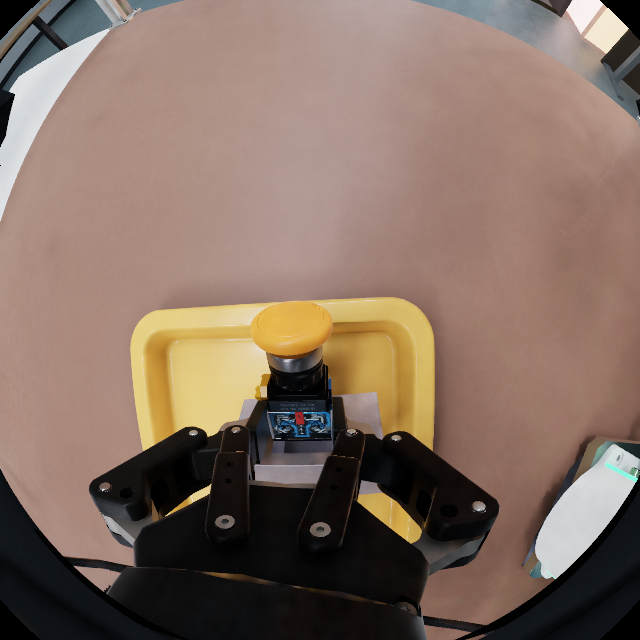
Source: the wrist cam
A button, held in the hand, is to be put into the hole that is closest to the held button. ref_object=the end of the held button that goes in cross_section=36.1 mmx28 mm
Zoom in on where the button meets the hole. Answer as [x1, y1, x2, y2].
[140, 280, 370, 510]
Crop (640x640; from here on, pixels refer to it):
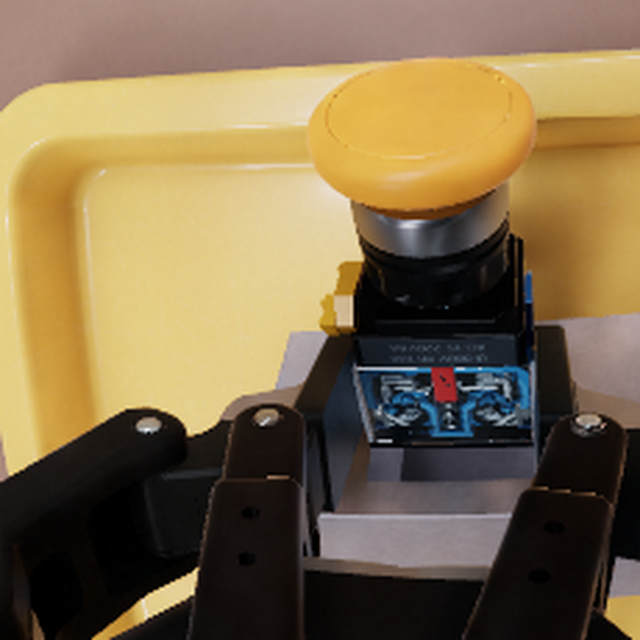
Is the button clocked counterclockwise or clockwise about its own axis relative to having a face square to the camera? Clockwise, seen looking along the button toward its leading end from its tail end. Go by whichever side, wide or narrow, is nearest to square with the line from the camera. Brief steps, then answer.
Across its leading end, its midline runs from [377, 398] to [536, 397]
Square to the camera, that would run from [376, 408] to [535, 387]
So it's rolled about 9° clockwise
Final answer: clockwise
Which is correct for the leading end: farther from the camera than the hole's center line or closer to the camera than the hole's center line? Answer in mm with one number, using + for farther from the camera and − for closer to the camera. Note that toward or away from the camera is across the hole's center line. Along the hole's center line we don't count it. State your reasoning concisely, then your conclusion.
Leading end at [456, 398], hole at [458, 424]
Gap along the axis ≈ 3.9 mm
Pushed straight in, it lands at [458, 409]
Its miss has a component of 14.9 px farther from the camera
Scale that way ≈ 3.45 px/mm
Offset = 14.9 / 3.45 = 4.3 mm
Final answer: 4.3
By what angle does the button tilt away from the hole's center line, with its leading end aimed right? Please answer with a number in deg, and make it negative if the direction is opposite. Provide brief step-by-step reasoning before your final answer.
Leading end at [456, 398]
50 mm back along its center line: [433, 230]
If it were straight, that would be at [415, 234]
The difference has a component of 18.8 px right
At about 5.41 px/mm, that's 18.8 / 5.41 = 3.5 mm
Its tail end leans asin(3.5 / 50) = 4° that way, so its leading end points left
Final answer: -4
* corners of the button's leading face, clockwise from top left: [383, 353], [535, 351], [538, 447], [370, 448]
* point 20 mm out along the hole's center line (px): [443, 369]
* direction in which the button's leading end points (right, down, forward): [0.05, 0.85, 0.52]
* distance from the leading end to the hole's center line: 4.4 mm
